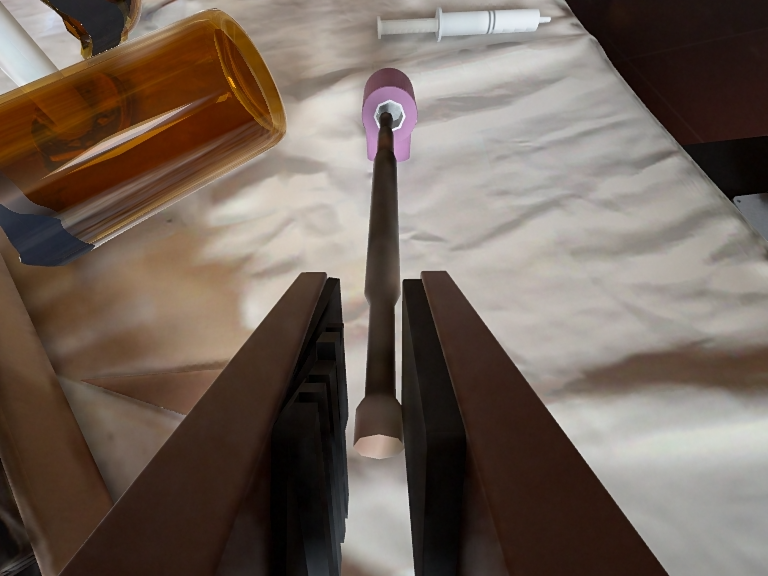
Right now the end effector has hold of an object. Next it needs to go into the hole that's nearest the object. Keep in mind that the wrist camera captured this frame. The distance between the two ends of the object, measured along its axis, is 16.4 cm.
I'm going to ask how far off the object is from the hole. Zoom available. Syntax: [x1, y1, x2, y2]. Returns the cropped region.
[330, 60, 430, 160]
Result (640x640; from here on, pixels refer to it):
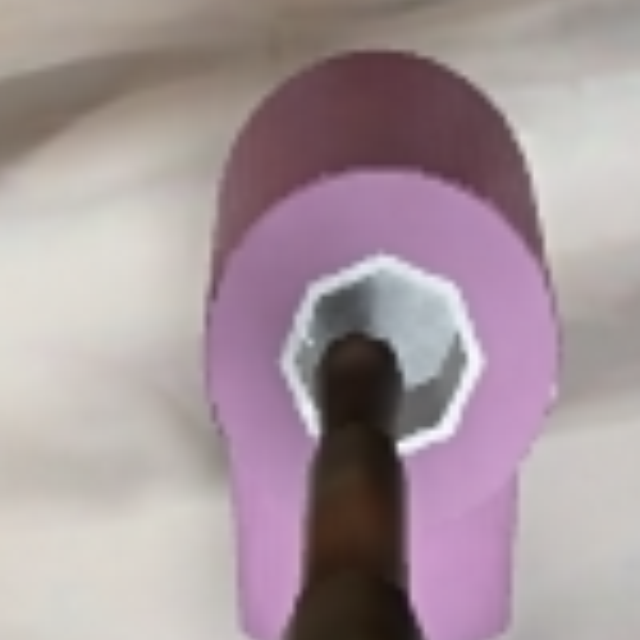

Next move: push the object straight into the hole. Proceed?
Yes. It's lined up and straight, so slide it straight in.

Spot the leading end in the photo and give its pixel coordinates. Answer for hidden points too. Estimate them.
(358, 373)

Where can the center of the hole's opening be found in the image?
(381, 361)

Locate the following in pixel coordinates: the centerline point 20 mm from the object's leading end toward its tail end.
(356, 473)

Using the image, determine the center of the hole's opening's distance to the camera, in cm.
20.8 cm

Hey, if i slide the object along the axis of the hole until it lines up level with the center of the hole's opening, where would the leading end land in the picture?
(358, 360)

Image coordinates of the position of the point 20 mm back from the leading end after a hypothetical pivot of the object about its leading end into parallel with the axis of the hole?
(361, 479)
